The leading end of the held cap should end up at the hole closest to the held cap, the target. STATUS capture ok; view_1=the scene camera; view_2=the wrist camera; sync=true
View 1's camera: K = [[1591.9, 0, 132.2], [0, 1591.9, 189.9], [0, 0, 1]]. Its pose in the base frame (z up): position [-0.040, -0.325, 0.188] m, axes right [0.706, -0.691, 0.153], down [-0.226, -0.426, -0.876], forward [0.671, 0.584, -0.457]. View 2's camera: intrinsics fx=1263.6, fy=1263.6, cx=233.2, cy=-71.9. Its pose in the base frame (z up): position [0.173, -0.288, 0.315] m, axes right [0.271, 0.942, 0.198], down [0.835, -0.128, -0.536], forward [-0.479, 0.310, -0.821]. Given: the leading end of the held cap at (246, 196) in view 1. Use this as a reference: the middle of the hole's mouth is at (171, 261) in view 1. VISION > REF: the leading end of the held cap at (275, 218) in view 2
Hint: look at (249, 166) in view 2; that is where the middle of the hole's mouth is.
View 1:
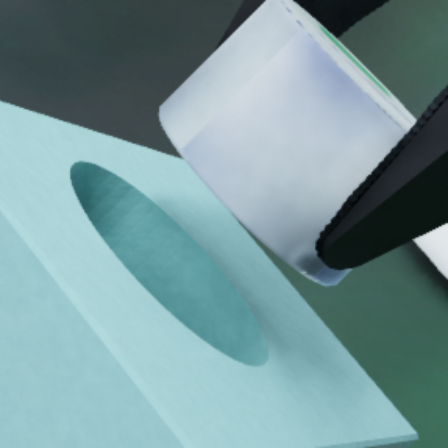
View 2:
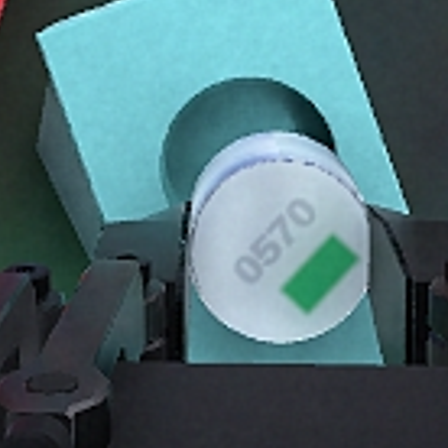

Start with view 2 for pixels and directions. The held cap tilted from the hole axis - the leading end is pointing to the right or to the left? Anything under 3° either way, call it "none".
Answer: none
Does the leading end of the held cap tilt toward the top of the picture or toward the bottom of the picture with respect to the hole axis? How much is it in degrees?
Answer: Up, 1°
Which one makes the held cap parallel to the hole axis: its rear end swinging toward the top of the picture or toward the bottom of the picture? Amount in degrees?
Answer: Up, 1°
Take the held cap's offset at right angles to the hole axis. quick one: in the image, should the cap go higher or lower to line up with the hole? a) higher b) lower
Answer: a
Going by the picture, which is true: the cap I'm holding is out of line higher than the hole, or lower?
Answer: lower
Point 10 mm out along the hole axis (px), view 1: (227, 207)
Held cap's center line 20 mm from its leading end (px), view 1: (357, 87)
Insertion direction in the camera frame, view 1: [-0.69, 0.68, 0.24]
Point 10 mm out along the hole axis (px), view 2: (249, 177)
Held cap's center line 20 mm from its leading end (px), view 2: (280, 247)
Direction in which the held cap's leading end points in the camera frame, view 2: [0.00, -0.02, 1.00]
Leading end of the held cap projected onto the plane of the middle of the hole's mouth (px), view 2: (274, 204)
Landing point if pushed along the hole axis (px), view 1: (186, 253)
